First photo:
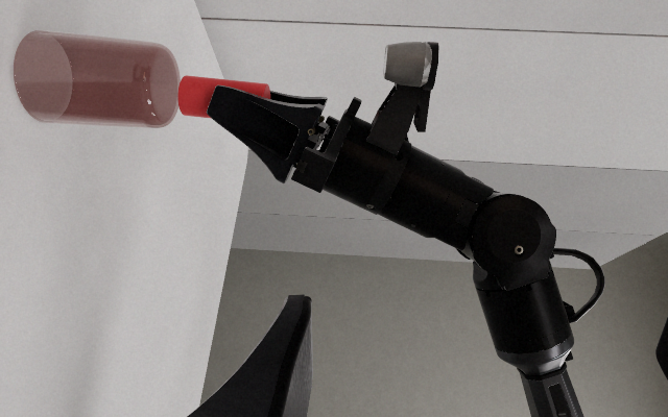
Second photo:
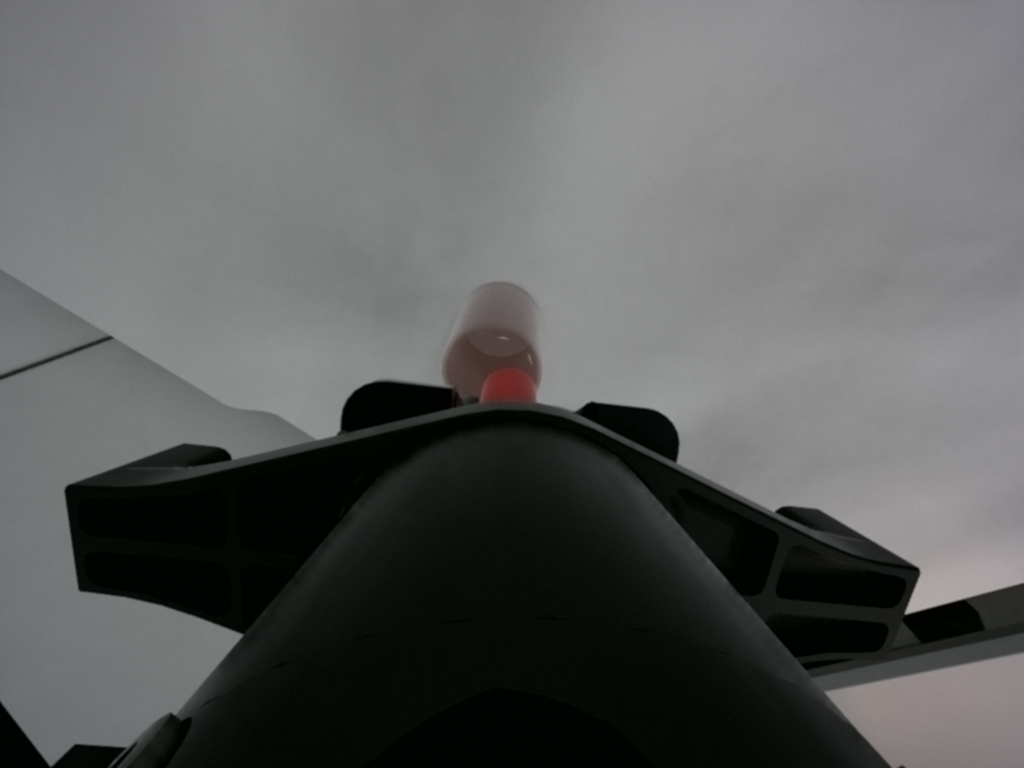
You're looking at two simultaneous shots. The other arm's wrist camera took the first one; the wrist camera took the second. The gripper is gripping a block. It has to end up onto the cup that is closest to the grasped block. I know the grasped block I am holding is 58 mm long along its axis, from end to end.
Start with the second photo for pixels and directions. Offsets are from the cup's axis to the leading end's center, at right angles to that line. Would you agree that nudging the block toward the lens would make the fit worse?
Yes

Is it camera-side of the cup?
Yes.

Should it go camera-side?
No.

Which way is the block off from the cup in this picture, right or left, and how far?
Right, 10.9 mm
